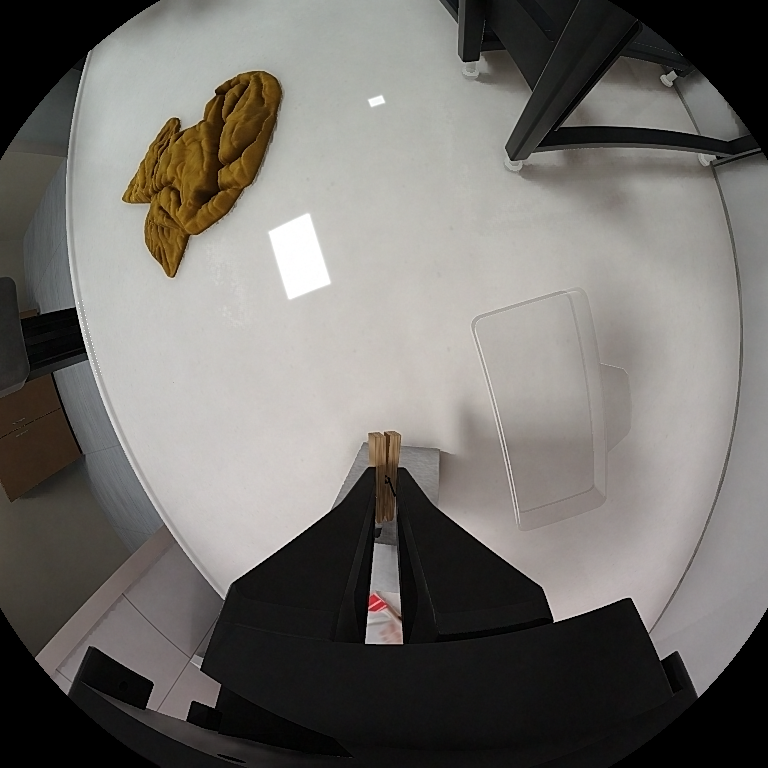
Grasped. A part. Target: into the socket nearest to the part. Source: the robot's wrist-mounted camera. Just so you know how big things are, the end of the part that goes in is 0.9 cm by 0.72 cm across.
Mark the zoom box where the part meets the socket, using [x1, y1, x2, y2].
[330, 430, 440, 540]
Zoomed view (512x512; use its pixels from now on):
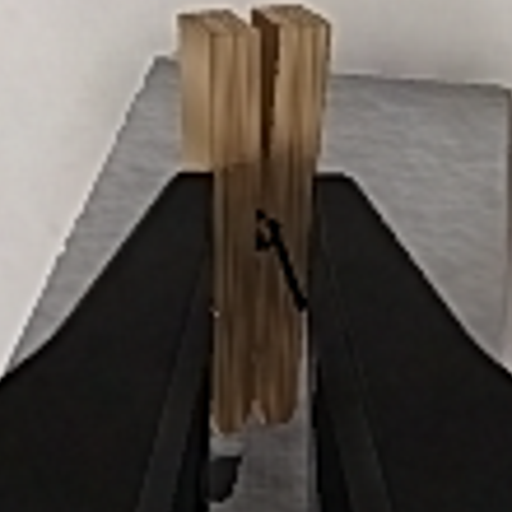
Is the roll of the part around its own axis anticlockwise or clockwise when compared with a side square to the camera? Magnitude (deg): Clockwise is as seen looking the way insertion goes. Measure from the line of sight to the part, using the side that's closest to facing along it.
24 deg anticlockwise
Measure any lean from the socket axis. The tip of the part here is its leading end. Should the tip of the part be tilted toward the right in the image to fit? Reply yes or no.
yes
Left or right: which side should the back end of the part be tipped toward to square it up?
Left
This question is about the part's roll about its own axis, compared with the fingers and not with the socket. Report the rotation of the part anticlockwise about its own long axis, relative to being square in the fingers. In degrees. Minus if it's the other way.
23
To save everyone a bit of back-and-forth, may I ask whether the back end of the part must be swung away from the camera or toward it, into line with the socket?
Toward
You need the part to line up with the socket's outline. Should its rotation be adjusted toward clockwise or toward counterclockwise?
It should be adjusted toward clockwise.
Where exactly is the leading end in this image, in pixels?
(240, 412)
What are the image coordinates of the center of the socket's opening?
(183, 465)
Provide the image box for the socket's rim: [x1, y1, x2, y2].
[124, 430, 243, 502]
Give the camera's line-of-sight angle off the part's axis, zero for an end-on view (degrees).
59
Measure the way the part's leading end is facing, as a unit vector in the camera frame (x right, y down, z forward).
[-0.04, 0.99, 0.11]
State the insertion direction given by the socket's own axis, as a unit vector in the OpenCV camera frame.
[-0.01, 0.95, 0.30]
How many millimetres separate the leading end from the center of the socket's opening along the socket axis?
6.6 mm
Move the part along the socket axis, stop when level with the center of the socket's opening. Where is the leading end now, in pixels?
(240, 464)
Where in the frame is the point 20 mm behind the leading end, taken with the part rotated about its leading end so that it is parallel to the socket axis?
(243, 232)
